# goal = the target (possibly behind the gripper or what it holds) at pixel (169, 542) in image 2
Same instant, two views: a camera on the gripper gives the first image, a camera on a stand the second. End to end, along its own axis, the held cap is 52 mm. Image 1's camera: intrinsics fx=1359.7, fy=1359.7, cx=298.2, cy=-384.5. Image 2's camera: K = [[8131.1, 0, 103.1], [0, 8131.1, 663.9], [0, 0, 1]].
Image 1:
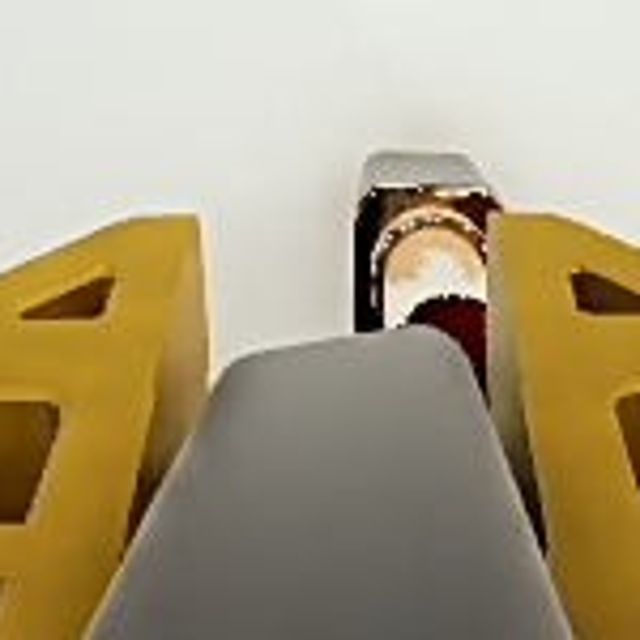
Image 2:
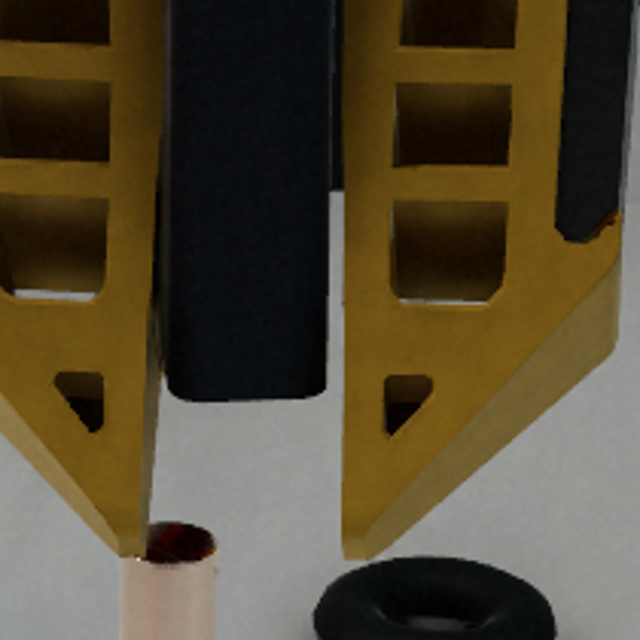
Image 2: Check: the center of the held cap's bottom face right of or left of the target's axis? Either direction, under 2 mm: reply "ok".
right
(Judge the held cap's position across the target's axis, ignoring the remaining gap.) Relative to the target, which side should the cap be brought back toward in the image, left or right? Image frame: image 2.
Left
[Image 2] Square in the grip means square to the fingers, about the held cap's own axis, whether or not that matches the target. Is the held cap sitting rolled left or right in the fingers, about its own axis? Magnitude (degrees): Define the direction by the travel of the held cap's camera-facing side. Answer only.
right, 9 degrees
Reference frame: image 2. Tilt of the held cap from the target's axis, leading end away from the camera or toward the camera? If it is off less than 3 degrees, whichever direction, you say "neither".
neither
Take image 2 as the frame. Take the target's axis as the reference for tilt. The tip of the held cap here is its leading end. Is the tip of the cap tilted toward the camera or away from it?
away
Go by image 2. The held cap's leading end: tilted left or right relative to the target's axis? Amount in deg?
right, 1 degree
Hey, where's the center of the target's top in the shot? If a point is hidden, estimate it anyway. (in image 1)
(454, 368)
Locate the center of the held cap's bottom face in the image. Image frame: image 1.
(354, 491)
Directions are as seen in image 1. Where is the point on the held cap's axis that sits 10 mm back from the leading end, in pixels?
(352, 551)
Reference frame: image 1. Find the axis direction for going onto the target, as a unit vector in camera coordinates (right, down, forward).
[0.06, 0.30, 0.95]
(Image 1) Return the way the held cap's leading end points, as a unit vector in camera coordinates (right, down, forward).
[0.05, 0.33, 0.94]
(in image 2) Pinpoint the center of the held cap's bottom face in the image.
(243, 364)
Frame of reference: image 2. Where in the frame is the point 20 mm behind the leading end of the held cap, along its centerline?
(245, 170)
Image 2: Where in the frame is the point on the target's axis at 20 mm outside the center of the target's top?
(173, 349)
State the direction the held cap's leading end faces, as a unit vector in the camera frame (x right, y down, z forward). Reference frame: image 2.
[0.00, 0.87, 0.48]
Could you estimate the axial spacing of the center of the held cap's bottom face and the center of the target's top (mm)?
17.6 mm
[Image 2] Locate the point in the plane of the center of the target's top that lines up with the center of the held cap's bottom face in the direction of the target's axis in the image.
(238, 534)
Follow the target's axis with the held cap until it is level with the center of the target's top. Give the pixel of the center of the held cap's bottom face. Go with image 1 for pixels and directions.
(359, 407)
